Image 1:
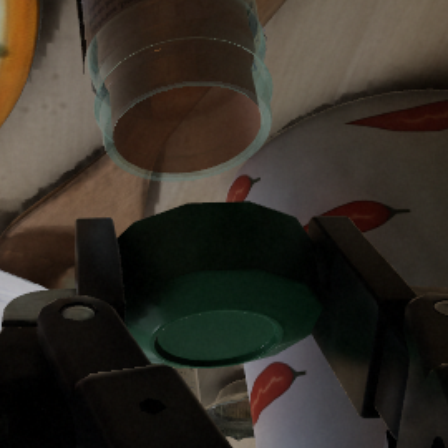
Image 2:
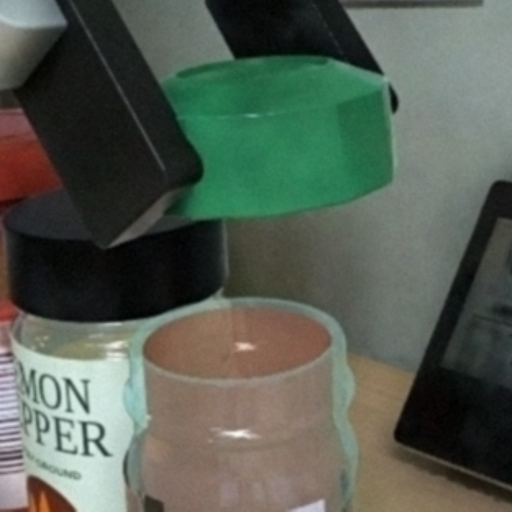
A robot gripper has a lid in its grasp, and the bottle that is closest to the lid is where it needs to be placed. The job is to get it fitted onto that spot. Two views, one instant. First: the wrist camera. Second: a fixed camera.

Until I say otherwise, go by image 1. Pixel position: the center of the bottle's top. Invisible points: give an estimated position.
[187, 135]

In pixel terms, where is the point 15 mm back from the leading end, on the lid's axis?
[214, 328]

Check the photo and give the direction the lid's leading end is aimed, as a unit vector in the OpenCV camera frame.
[-0.01, -0.83, 0.55]

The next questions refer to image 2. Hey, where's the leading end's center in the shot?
[262, 181]

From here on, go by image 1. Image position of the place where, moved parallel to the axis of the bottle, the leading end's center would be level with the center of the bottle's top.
[189, 151]

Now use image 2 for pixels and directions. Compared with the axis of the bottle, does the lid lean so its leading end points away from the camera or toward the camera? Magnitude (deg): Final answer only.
toward, 1 deg

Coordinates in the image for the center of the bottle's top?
[236, 336]

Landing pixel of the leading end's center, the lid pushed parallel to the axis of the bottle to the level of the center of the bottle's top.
[269, 342]

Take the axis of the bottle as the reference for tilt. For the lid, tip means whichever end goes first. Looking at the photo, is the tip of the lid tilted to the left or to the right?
To the right.

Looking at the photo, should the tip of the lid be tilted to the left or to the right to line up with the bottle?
To the left.

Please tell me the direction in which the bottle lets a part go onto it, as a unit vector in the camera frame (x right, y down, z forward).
[0.04, 0.97, 0.24]

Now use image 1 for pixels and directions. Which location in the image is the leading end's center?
[205, 260]

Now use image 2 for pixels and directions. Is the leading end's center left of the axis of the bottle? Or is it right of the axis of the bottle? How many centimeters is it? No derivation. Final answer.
right, 0.51 cm

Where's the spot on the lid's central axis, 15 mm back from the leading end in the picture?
[253, 84]

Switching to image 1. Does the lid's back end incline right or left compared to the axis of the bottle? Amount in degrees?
left, 1 deg
